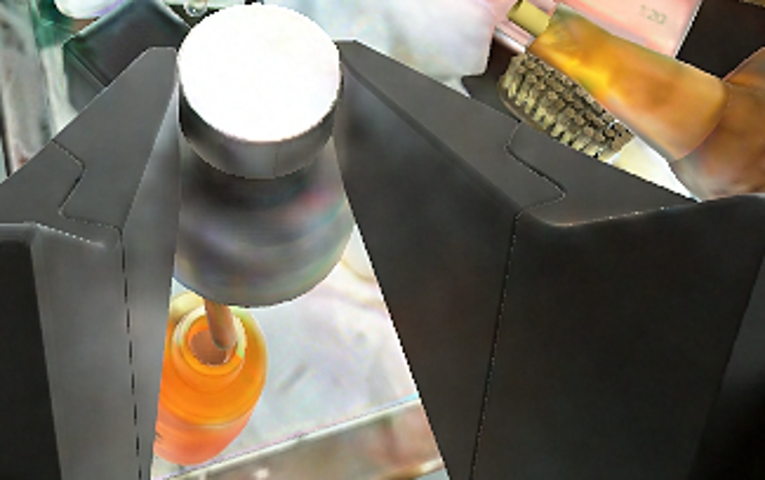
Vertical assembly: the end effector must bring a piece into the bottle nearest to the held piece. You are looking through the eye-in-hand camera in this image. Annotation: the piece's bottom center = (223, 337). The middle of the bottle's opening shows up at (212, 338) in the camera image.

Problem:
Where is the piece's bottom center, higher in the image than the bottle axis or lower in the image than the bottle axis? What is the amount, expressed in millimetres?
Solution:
lower, 7 mm
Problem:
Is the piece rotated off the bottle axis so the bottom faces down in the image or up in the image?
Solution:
down
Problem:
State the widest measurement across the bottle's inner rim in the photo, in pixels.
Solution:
52 px
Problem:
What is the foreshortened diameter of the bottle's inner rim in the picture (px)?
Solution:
47 px
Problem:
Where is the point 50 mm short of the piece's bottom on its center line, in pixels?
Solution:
(229, 270)
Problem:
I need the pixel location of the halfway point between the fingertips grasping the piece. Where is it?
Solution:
(240, 79)
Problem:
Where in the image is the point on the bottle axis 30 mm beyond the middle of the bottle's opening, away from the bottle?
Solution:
(225, 311)
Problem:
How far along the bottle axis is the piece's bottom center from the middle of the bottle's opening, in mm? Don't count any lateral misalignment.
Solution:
Unclear when looking along the axis: probably 17 to 44 mm. A side view would help.
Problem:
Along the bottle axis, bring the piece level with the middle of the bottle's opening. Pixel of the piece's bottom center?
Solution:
(210, 363)
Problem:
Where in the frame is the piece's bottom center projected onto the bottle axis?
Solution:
(225, 310)
